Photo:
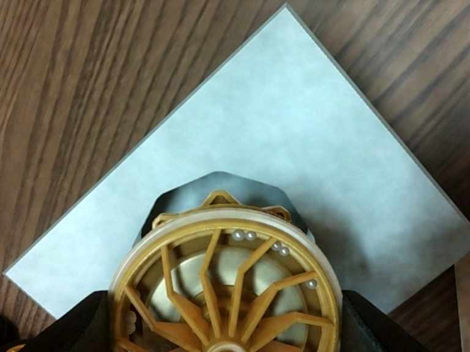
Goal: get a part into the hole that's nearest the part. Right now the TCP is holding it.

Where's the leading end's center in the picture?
(225, 283)

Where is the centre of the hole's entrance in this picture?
(224, 260)

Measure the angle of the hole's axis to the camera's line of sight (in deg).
25.1 degrees

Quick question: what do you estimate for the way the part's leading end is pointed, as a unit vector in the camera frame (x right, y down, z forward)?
[-0.02, -0.15, 0.99]

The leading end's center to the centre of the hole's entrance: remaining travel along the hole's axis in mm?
7.2 mm

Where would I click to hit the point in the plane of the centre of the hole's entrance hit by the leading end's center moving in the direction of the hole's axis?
(225, 271)

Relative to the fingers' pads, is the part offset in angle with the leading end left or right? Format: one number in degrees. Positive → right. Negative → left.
0.0

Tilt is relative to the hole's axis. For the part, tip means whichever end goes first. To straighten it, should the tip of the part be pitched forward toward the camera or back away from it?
The tip should be pitched forward toward the camera.

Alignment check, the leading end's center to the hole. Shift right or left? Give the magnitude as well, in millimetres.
left, 0.5 mm

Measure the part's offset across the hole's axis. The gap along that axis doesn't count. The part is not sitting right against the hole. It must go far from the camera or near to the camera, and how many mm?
Near to the camera, by 3.1 mm.

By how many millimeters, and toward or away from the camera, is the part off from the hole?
3.1 mm away from the camera.
